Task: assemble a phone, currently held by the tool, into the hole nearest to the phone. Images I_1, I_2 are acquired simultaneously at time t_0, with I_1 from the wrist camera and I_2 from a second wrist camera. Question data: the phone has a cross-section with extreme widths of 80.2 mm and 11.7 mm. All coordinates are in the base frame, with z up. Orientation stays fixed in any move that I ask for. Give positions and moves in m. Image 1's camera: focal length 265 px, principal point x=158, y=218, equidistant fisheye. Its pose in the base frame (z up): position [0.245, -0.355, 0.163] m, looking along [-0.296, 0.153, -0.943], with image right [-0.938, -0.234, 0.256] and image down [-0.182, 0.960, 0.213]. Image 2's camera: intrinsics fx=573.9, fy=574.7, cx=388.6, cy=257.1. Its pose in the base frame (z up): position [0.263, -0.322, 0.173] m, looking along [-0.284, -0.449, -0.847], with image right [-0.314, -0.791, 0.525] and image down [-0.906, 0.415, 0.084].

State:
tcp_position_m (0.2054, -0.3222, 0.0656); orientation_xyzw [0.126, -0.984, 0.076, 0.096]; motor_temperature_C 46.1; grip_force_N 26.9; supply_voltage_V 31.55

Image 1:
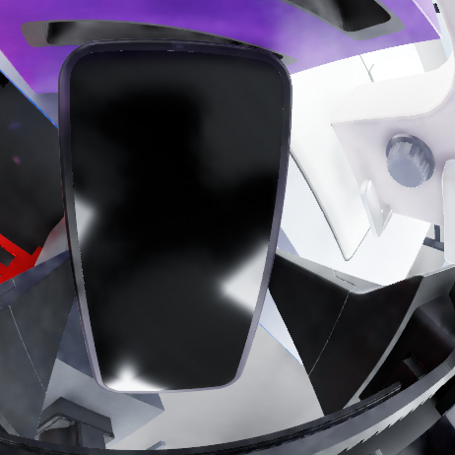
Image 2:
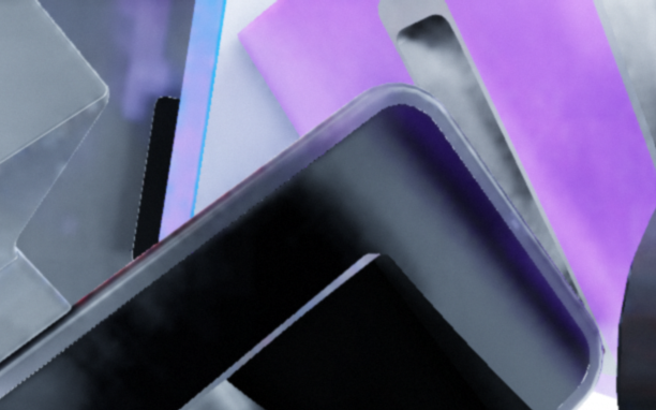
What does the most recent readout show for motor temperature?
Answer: 46.1 C
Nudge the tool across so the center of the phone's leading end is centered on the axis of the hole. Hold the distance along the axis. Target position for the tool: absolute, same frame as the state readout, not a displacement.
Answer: (0.2075, -0.3217, 0.0637)
